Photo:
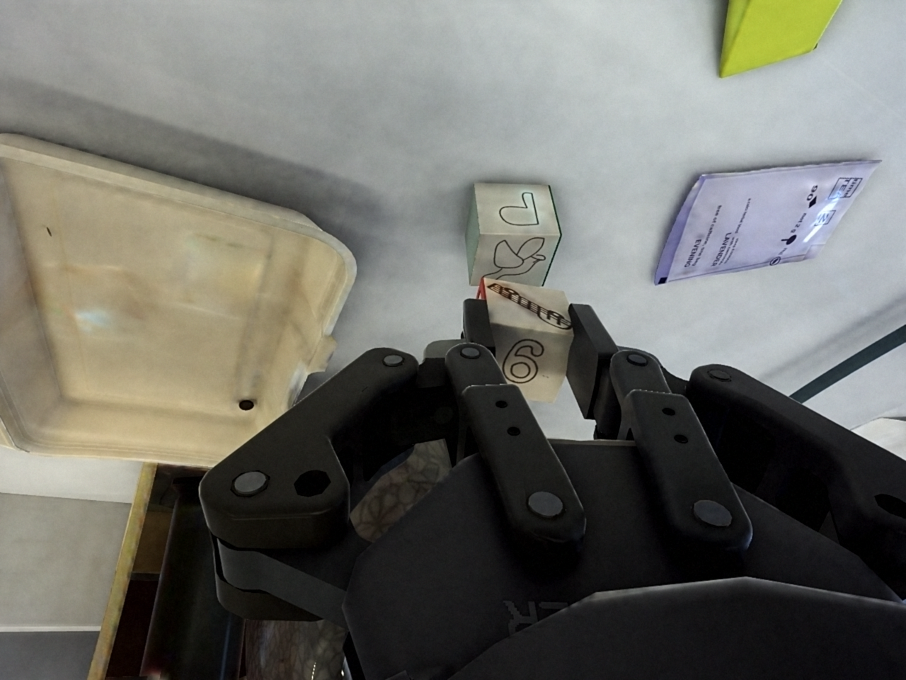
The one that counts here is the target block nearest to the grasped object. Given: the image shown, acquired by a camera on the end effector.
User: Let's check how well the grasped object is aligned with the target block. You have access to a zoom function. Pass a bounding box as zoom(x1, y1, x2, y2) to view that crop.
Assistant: zoom(390, 180, 650, 440)
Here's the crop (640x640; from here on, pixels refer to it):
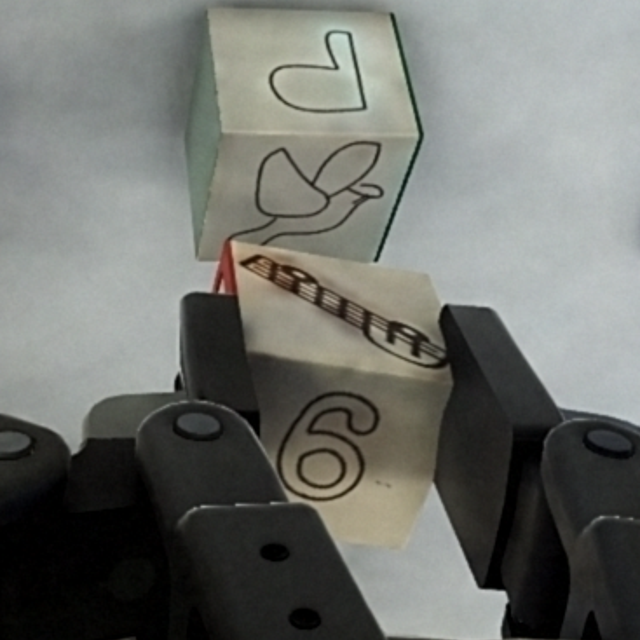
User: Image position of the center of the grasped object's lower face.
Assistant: x=303, y=337
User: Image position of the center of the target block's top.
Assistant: x=304, y=202
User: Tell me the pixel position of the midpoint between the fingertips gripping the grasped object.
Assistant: x=328, y=372
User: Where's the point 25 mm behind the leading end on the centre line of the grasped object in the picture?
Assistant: x=321, y=440
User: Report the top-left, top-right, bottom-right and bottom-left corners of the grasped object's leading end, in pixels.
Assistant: x=224, y=237, x=431, y=272, x=374, y=428, x=183, y=398
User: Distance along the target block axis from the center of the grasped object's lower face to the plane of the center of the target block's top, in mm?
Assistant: 24.5 mm
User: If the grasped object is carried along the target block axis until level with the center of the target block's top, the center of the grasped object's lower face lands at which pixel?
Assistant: x=282, y=217
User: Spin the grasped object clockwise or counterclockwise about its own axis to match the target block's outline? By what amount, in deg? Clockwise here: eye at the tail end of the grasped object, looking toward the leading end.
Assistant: counterclockwise, 6 degrees
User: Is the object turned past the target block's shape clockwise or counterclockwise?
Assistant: clockwise
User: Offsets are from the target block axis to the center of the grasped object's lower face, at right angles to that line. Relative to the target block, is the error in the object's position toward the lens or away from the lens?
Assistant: Away from the lens
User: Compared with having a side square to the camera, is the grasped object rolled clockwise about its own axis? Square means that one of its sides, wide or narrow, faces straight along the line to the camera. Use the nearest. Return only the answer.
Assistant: yes
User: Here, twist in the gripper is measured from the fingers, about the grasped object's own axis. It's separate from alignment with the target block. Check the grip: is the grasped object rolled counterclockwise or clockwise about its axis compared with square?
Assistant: clockwise
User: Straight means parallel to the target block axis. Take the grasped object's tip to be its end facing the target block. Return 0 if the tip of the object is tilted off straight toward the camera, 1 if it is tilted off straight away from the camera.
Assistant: 1
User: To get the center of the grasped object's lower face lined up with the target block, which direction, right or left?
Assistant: right
